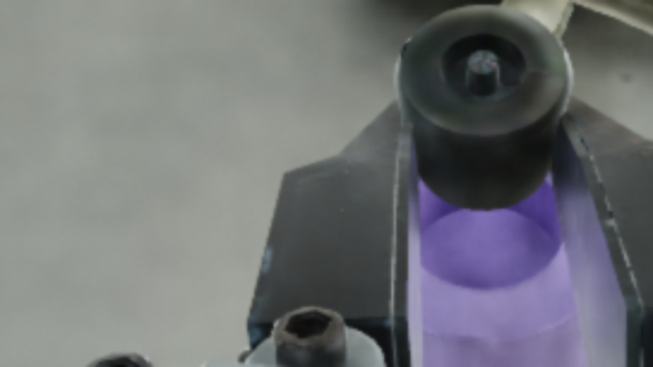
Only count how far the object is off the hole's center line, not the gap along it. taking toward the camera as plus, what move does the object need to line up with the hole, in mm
-2.6 mm
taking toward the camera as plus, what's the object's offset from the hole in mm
+2.6 mm
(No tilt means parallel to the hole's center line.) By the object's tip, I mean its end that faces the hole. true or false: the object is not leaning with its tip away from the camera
false
